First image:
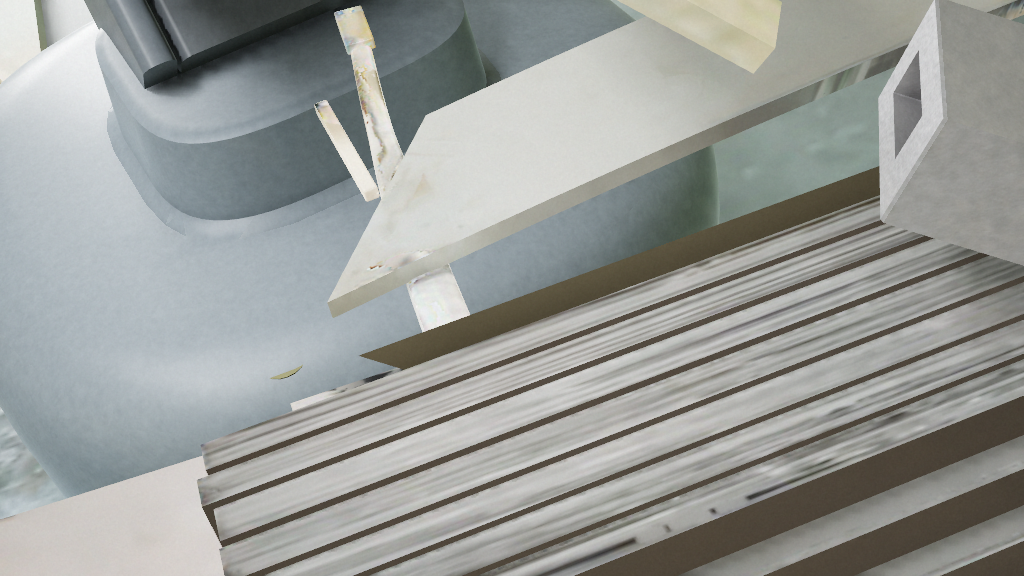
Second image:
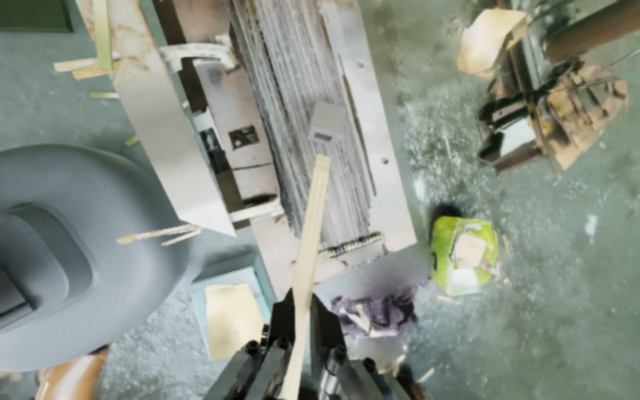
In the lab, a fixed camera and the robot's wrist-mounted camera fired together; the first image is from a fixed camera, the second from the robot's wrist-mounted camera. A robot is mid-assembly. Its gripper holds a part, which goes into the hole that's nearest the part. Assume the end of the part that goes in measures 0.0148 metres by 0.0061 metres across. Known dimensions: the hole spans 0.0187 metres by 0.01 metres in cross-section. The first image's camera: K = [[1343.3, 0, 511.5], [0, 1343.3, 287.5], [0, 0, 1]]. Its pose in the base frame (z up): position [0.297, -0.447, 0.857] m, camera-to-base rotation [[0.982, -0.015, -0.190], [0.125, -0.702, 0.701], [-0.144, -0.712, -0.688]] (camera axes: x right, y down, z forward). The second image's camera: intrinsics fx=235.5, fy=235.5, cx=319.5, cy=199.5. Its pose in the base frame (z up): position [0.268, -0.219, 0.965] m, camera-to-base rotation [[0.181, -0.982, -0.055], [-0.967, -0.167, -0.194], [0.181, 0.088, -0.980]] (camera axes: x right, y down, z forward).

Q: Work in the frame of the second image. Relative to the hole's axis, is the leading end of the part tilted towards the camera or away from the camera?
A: Away

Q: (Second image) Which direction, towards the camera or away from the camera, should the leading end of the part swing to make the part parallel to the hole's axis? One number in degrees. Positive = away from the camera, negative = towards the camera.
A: -12.0

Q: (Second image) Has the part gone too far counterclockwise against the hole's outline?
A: Yes

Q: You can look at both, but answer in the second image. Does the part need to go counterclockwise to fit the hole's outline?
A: No

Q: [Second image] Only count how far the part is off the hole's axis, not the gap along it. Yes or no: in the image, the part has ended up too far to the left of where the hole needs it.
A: No

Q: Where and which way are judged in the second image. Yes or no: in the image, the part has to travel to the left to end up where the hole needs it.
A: Yes

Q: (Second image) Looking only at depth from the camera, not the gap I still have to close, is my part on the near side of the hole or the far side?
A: It's on the near side.
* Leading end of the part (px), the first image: (769, 38)
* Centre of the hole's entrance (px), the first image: (907, 103)
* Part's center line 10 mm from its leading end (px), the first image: (716, 8)
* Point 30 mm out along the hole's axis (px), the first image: (737, 51)
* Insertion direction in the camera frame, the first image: [0.96, 0.29, 0.05]
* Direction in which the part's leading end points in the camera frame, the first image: [0.88, 0.44, 0.16]
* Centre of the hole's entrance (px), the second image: (322, 137)
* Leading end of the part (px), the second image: (323, 157)
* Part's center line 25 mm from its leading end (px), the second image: (319, 177)
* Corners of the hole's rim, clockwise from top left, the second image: (315, 132), (332, 137), (329, 141), (313, 137)
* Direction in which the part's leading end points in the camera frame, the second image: [0.13, -0.85, 0.51]
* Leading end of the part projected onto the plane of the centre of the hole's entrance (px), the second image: (326, 134)
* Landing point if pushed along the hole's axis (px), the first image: (923, 86)
